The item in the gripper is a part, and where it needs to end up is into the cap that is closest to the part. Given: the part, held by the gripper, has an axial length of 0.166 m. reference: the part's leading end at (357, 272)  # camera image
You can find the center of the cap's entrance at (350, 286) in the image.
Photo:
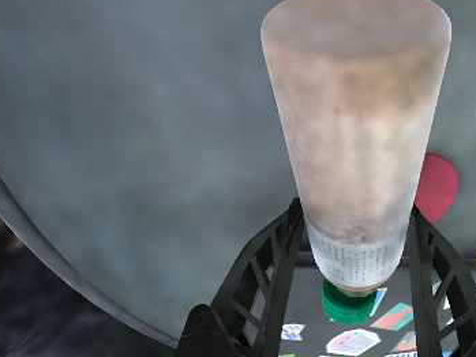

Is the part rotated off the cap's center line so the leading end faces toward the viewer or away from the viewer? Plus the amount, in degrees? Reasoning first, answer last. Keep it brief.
If it were straight, the part would be seen about 44° from end-on
It's seen about 24° from end-on
Its rear end leans 44 - 24 = 20° toward the viewer, so its leading end points away from the viewer
=> 20 degrees away
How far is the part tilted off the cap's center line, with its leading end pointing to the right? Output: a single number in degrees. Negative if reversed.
+4
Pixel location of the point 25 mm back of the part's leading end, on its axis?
(357, 255)
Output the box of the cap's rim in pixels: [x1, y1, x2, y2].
[327, 268, 373, 306]
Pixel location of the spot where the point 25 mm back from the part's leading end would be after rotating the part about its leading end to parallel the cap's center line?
(361, 245)
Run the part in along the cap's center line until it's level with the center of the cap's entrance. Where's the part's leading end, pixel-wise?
(354, 291)
